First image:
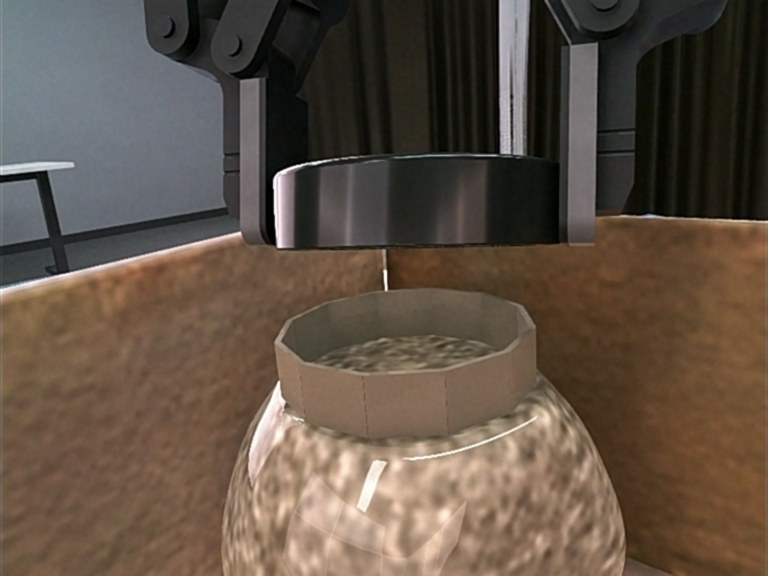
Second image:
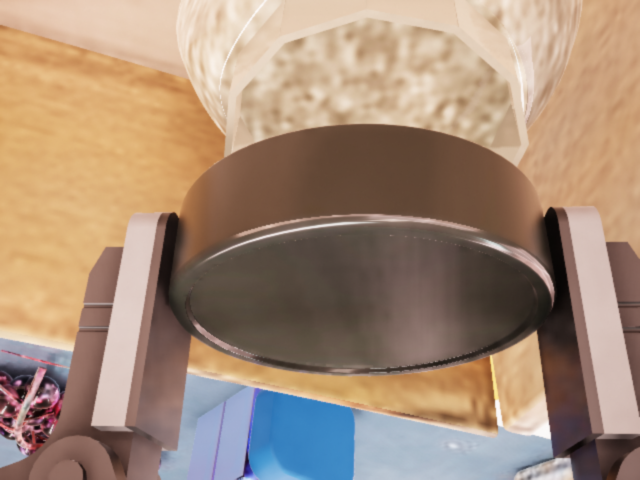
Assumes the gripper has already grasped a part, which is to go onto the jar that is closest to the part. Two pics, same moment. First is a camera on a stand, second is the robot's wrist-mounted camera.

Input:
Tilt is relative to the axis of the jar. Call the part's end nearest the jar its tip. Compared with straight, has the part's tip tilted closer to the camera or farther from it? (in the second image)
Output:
Closer to the camera.
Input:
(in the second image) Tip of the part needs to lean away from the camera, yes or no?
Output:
Yes
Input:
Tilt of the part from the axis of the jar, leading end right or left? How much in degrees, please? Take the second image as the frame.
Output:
Left, 1°
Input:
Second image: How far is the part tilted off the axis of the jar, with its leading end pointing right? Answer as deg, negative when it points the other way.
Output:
-1
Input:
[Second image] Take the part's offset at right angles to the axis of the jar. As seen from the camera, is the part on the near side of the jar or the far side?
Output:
far
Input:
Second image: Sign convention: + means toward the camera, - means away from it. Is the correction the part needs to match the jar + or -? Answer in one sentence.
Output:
The correction is +.
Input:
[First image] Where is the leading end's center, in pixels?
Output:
(419, 247)
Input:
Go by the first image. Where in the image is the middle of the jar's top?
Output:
(403, 322)
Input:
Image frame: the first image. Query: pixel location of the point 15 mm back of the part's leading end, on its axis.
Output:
(418, 182)
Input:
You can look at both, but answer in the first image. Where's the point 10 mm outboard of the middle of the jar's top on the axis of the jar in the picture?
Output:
(400, 280)
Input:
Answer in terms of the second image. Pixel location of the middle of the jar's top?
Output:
(372, 151)
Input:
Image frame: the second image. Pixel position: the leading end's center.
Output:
(358, 236)
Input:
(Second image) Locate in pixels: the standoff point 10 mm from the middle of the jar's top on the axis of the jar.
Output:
(372, 186)
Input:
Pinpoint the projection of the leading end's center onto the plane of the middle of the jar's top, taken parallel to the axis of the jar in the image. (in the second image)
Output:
(359, 178)
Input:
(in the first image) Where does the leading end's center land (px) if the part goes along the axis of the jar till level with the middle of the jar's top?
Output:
(423, 313)
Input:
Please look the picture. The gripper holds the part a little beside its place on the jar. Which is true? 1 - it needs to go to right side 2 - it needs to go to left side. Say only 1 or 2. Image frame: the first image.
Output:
2
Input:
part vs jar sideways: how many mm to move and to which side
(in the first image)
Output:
4.7 mm, left
